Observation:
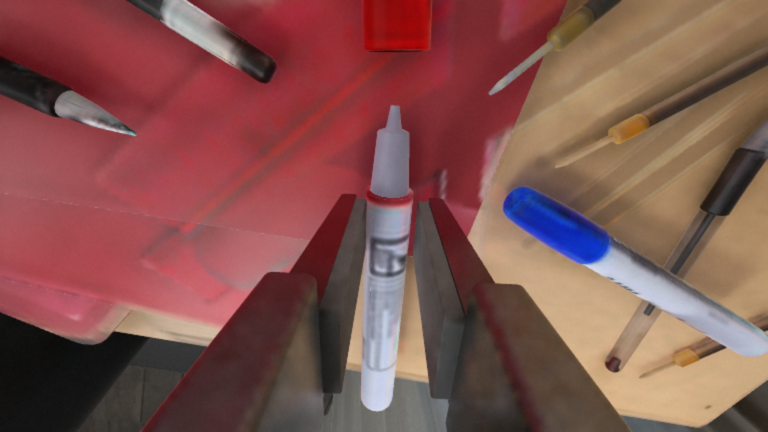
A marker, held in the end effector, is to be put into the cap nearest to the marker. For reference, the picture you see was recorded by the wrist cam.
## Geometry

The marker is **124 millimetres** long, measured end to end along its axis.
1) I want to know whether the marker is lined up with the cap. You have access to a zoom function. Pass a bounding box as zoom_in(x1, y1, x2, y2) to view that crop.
zoom_in(280, 20, 530, 270)
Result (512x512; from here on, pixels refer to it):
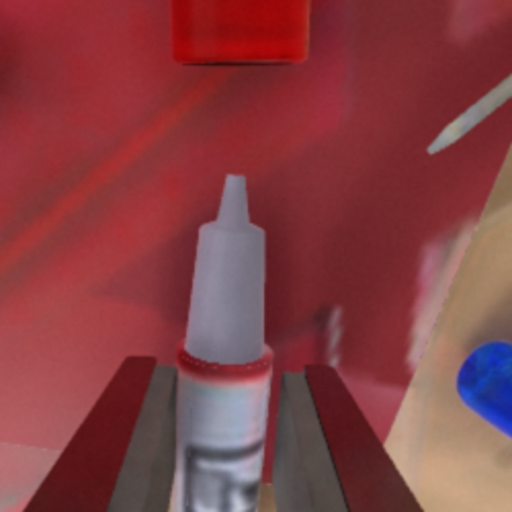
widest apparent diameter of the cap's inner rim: 115 px
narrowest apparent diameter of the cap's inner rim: 4 px
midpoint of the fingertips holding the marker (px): (226, 422)
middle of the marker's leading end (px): (236, 175)
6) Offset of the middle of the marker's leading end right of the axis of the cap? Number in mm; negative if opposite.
0
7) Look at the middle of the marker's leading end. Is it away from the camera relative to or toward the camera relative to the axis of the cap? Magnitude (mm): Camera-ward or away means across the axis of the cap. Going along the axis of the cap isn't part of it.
Can't tell exactly from this view: somewhere between 18 mm toward and 13 mm away. I'd look again from closer, or from another side.
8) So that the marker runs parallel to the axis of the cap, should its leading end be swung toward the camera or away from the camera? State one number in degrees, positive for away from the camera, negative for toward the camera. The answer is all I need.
-1.7
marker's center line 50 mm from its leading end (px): (212, 492)
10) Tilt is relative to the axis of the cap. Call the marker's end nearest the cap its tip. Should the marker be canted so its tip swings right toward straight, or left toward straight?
Left
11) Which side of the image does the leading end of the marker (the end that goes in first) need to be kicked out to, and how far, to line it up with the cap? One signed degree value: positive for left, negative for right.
3.9°
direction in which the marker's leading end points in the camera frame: [0.06, -0.90, -0.43]
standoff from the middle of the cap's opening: 13 mm
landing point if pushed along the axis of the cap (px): (237, 64)
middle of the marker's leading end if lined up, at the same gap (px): (237, 177)
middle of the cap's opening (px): (238, 63)
